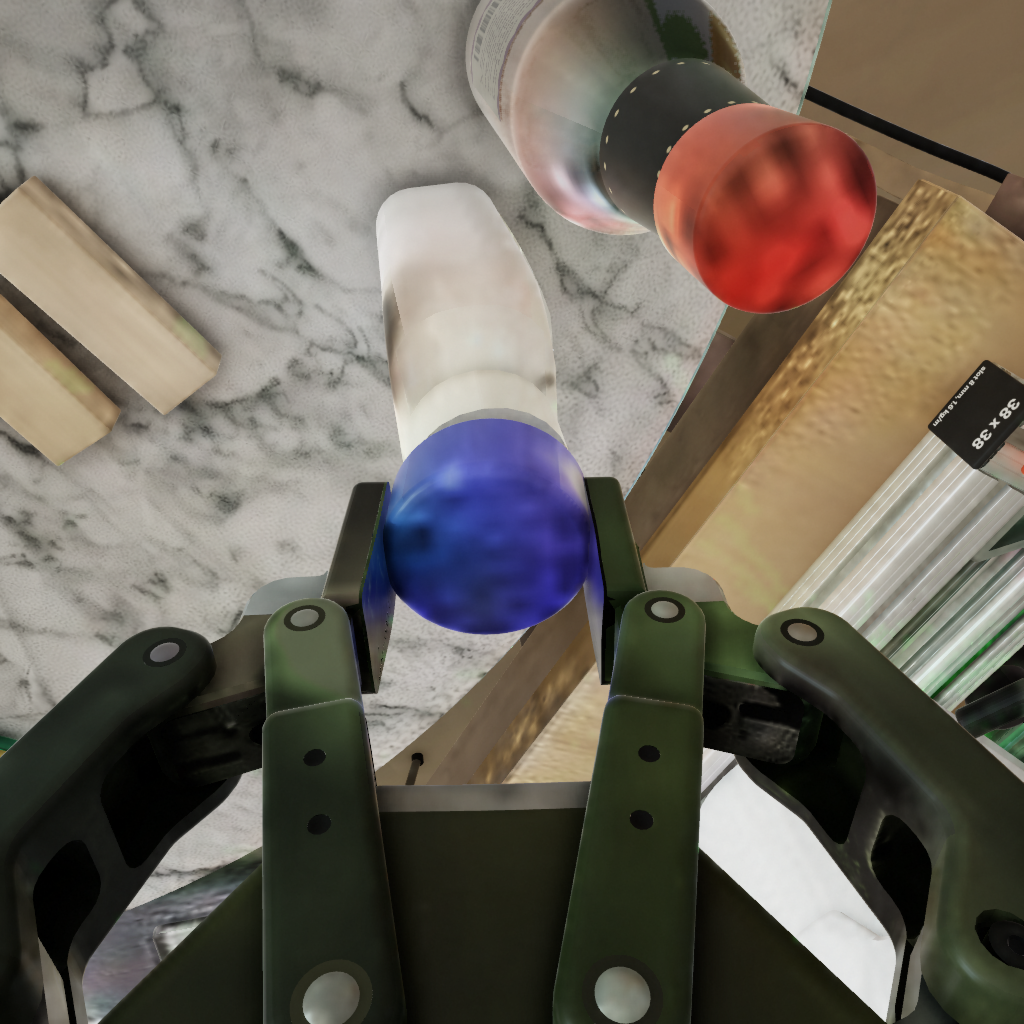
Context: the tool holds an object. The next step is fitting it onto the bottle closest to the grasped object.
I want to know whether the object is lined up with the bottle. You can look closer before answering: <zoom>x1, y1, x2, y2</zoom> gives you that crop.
<zoom>290, 300, 600, 610</zoom>
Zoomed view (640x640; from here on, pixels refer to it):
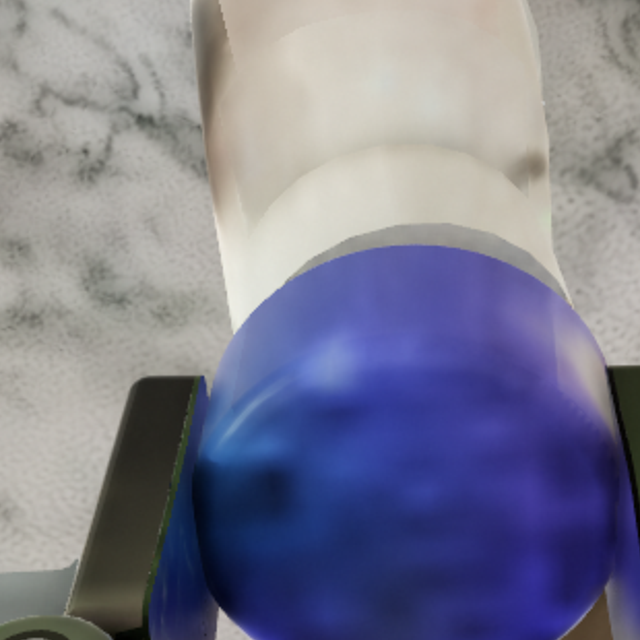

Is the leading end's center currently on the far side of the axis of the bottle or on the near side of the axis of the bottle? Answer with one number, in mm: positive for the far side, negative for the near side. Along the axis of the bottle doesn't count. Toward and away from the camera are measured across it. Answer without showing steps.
-3

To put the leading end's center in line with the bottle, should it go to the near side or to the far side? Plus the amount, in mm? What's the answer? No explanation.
far side, 3 mm

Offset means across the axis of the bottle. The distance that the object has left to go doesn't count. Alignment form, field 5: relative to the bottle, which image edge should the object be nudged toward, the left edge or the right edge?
Right edge

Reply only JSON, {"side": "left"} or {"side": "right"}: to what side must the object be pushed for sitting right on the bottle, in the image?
{"side": "right"}

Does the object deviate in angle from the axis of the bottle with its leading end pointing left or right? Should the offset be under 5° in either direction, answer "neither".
right

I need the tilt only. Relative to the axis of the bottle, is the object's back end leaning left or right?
left
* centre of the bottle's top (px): [412, 379]
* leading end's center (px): [411, 423]
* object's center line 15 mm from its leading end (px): [411, 522]
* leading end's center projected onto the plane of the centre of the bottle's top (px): [396, 355]
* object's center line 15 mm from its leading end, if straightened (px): [433, 519]
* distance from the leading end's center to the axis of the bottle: 3 mm
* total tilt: 8°
